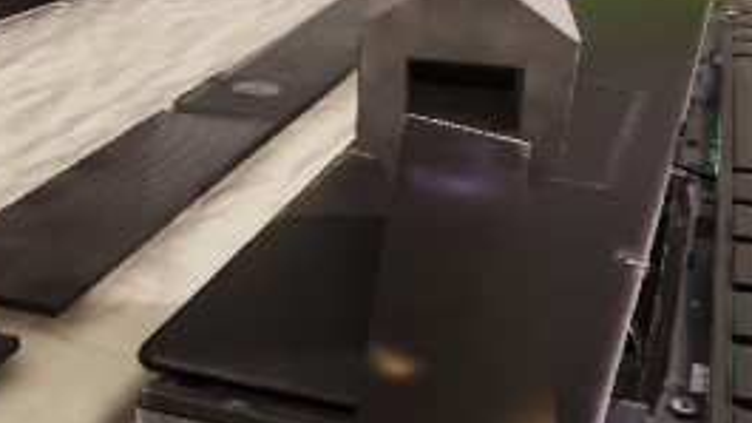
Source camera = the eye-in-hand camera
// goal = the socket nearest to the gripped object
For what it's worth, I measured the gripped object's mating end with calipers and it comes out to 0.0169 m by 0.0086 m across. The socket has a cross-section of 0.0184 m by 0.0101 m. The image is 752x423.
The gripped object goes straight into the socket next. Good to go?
No. Twist the gripped object 8 degrees counterclockwise, as seen from its back end. Then guide it straight in.
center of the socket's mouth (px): [464, 96]
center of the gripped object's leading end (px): [462, 157]
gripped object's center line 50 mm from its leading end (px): [455, 374]
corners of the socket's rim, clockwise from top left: [405, 57], [528, 67], [519, 133], [401, 123]
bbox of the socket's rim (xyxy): [401, 57, 528, 133]
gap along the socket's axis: 26.1 mm
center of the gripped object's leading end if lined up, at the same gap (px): [464, 159]
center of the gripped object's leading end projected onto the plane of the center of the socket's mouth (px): [463, 94]
